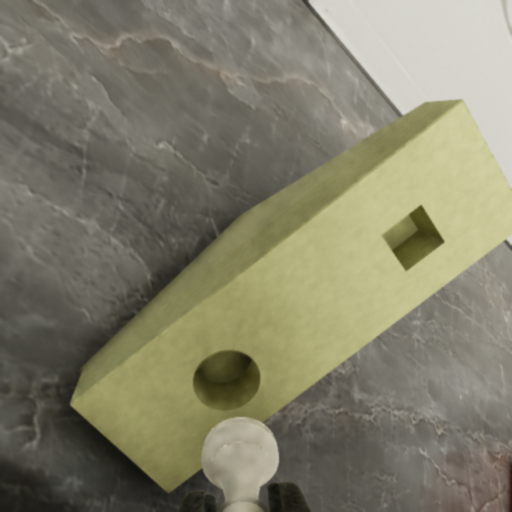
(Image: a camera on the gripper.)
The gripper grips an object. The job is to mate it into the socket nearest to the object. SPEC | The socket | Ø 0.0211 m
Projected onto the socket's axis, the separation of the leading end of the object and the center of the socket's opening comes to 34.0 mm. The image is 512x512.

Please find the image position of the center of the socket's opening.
[227, 380]
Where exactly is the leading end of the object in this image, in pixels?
[239, 446]
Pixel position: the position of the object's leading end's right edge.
[276, 441]
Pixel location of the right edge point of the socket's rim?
[260, 374]
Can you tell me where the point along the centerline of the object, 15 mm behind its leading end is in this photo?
[241, 494]
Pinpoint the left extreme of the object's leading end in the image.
[203, 452]
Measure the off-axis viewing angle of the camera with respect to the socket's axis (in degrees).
31°
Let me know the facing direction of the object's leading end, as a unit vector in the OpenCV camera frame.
[-0.06, -0.28, 0.96]
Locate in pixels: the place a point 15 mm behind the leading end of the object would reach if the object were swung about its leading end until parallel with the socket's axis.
[248, 493]
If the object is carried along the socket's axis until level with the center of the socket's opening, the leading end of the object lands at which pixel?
[226, 375]
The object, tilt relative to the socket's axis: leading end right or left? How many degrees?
Right, 5°
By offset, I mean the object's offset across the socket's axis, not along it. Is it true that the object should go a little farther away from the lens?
Yes
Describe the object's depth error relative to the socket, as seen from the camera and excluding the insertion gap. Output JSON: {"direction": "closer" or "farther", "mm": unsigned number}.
{"direction": "closer", "mm": 2.0}
